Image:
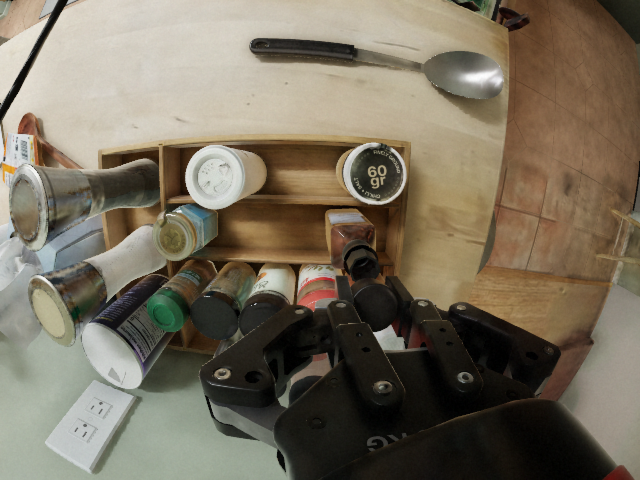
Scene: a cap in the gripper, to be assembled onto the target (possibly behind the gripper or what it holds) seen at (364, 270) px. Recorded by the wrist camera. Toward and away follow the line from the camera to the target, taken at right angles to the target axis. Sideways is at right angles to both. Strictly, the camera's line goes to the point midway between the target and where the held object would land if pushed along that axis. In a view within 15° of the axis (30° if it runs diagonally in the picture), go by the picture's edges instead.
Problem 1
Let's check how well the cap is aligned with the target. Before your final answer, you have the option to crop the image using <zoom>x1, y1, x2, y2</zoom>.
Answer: <zoom>320, 230, 430, 340</zoom>
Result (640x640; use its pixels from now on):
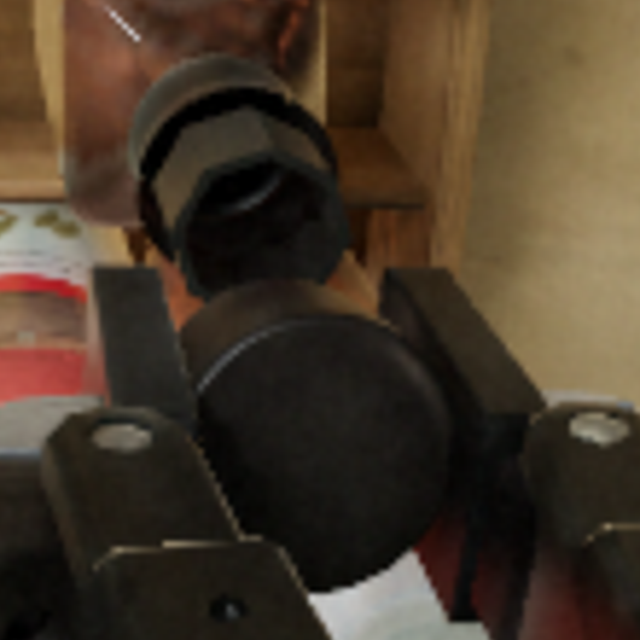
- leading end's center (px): [275, 403]
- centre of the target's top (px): [261, 236]
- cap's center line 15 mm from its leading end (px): [307, 444]
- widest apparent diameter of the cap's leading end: 256 px
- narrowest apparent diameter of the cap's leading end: 238 px
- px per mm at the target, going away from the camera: 7.9
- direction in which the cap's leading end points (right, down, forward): [-0.03, -0.04, 1.00]
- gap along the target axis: 26.4 mm
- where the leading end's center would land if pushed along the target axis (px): [233, 299]
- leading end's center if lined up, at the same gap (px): [308, 332]
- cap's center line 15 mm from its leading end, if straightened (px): [305, 476]
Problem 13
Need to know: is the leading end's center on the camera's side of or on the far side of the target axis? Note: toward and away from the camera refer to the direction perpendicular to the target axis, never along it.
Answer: far side
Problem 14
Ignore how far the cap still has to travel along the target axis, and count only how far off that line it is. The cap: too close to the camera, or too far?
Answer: Too far
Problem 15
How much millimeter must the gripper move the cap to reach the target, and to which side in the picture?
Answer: 5.9 mm to the right
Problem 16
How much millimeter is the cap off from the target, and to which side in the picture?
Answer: 5.9 mm to the left
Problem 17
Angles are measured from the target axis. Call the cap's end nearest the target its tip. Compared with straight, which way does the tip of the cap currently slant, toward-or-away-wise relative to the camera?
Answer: Away from the camera
